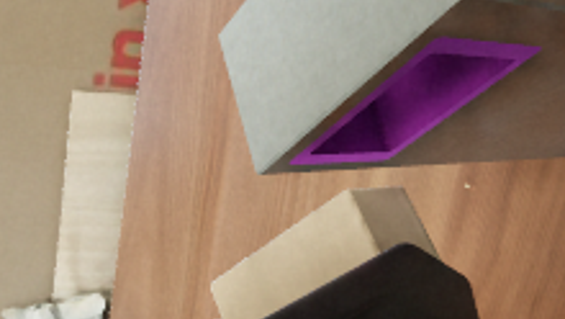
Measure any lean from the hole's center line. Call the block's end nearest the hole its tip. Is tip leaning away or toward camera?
toward

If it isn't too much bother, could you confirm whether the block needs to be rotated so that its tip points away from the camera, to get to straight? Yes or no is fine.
Yes

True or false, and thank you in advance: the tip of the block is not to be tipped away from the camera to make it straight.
False

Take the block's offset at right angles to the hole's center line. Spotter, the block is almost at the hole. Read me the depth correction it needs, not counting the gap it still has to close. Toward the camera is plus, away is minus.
-4.5 mm

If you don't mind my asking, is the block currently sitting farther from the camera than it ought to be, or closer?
closer

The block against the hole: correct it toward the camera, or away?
away

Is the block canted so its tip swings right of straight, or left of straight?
Left

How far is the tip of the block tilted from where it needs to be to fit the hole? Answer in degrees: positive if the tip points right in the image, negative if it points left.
-8°

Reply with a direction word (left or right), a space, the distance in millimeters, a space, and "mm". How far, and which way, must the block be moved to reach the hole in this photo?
right 20.7 mm

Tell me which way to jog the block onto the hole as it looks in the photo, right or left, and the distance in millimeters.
Right, 20.7 millimeters

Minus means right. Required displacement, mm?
-20.7 mm
